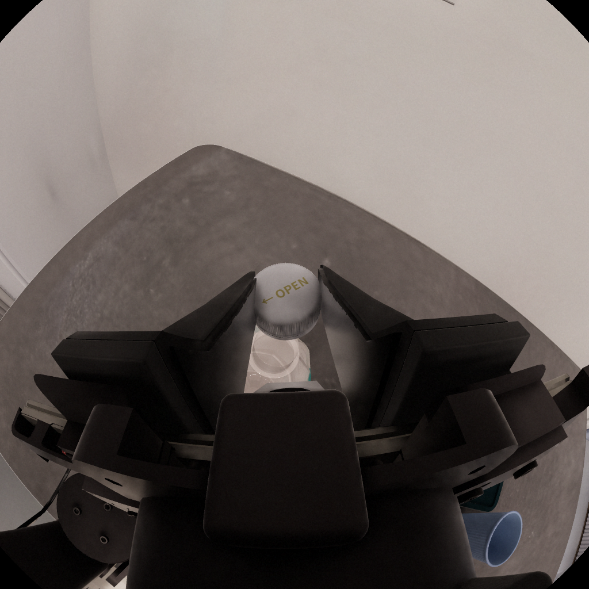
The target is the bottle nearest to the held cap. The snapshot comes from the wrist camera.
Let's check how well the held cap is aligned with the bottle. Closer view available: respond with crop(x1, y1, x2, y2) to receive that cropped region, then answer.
crop(240, 250, 380, 390)
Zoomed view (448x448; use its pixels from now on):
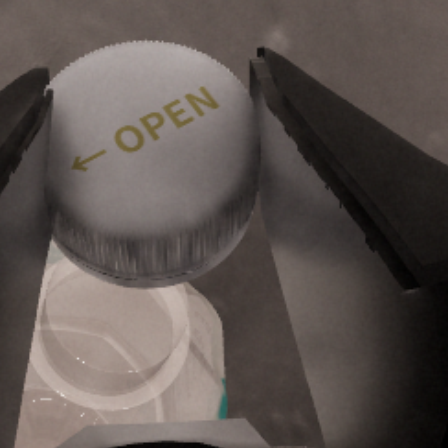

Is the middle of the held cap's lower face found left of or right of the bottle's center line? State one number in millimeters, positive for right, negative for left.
-2.4

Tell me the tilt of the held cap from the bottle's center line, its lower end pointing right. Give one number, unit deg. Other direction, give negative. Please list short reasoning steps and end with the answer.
Lower end at (147, 189)
10 mm back along its center line: (144, 151)
If it were straight, that would be at (161, 154)
The difference has a component of 17.0 px left
At about 7.77 px/mm, that's 17.0 / 7.77 = 2.2 mm
Its top leans asin(2.2 / 10) = 13° that way, so its lower end points right
Answer: 13

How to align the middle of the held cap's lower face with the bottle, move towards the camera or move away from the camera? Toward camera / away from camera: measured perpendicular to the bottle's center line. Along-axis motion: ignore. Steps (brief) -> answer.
Lower end at (147, 189), bottle at (118, 302)
Gap along the axis ≈ 31.4 mm
Pushed straight on, it lands at (115, 272)
Its miss has a component of 27.6 px away from the camera
Scale that way ≈ 5.45 px/mm
Offset = 27.6 / 5.45 = 5.1 mm
Answer: Towards

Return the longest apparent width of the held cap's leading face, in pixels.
214

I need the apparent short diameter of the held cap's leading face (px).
187

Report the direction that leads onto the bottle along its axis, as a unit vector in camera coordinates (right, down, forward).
[-0.20, 0.50, 0.84]

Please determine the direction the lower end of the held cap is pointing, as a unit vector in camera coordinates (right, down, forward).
[0.02, 0.54, 0.84]
